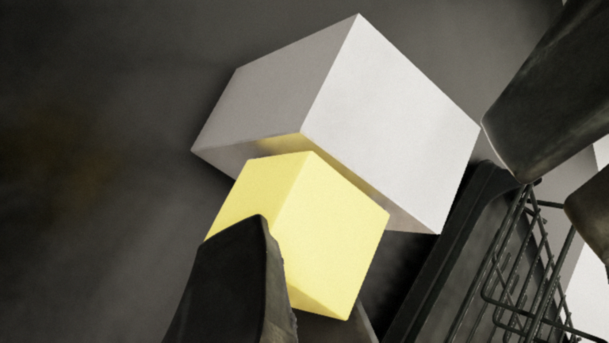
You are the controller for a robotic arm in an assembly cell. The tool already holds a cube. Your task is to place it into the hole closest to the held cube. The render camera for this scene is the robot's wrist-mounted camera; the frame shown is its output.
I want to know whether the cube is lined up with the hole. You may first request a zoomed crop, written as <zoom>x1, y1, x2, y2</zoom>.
<zoom>170, 40, 440, 310</zoom>
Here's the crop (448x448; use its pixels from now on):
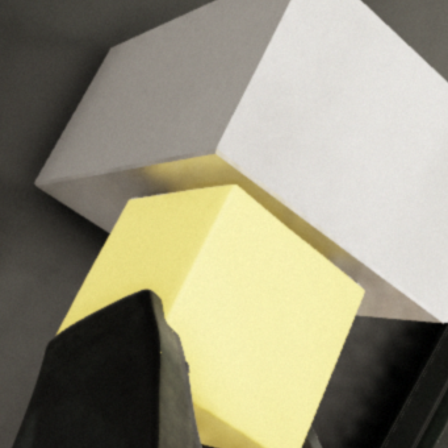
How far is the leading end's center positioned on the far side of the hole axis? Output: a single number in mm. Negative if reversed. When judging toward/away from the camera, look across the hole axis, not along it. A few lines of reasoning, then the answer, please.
Leading end at [244, 241], hole at [242, 240]
Gap along the axis ≈ 4.1 mm
Pushed straight in, it lands at [253, 223]
Its miss has a component of 20.8 px to the near side
Scale that way ≈ 1.53 px/mm
Offset = 20.8 / 1.53 = 13.6 mm
Answer: -13.6
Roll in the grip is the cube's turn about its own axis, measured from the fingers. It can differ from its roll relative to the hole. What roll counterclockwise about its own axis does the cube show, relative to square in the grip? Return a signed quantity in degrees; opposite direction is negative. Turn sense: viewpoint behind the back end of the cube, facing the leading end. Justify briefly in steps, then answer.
Across its leading end, its midline runs from [177, 189] to [305, 289]
Square in the fingers, that would run from [188, 188] to [293, 288]
So it's rolled about 10° counterclockwise
Answer: 10
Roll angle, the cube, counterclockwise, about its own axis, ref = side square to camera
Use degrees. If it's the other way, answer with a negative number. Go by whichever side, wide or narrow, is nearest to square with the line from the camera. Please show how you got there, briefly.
Across its leading end, its midline runs from [177, 189] to [305, 289]
Square to the camera, that would run from [160, 201] to [329, 282]
So it's rolled about 33° clockwise
Answer: -33
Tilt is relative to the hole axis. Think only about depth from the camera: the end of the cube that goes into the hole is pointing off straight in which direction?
Away from the camera
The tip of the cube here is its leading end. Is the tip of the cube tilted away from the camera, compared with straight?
Yes
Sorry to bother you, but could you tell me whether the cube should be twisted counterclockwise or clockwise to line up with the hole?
Counterclockwise
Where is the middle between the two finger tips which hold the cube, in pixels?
[183, 362]
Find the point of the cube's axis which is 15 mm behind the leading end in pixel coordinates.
[210, 312]
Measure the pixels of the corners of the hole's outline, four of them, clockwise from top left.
[129, 197], [224, 186], [365, 288], [256, 282]
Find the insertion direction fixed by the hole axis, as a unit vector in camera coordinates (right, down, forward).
[0.42, -0.86, 0.30]
